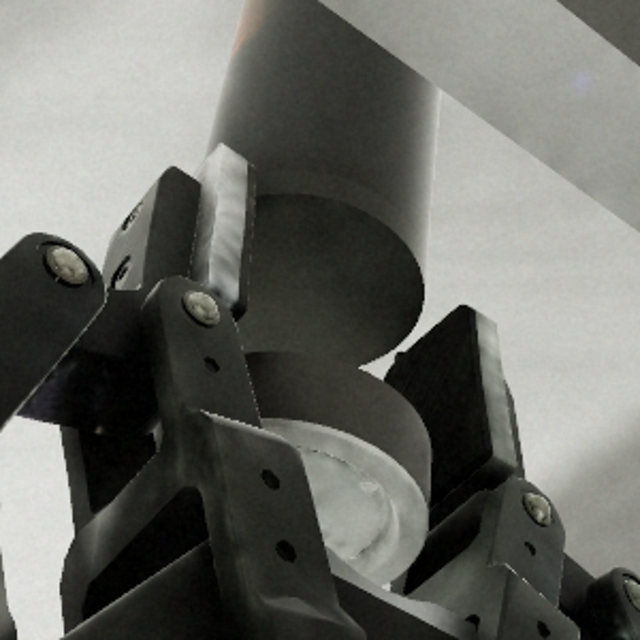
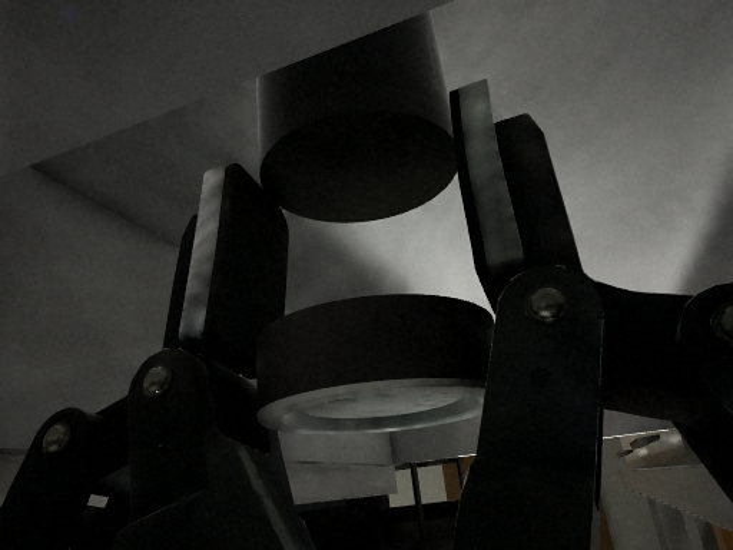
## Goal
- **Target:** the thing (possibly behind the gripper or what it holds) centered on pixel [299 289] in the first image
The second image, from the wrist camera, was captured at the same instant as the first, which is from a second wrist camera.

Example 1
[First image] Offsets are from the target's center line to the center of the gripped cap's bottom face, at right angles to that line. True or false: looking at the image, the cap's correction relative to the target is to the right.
False

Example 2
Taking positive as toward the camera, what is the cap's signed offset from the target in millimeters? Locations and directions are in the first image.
+2.6 mm

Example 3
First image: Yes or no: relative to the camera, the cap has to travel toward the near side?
No

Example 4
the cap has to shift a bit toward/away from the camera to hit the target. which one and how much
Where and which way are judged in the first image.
away, 2.6 mm

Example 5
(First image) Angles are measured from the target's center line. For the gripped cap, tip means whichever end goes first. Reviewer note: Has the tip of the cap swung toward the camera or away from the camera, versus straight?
The tip has swung 2° away from the camera.

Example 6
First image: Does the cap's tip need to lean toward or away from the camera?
It needs to lean toward the camera.

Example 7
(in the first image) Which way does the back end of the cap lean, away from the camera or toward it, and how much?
Toward the camera, 2 degrees.
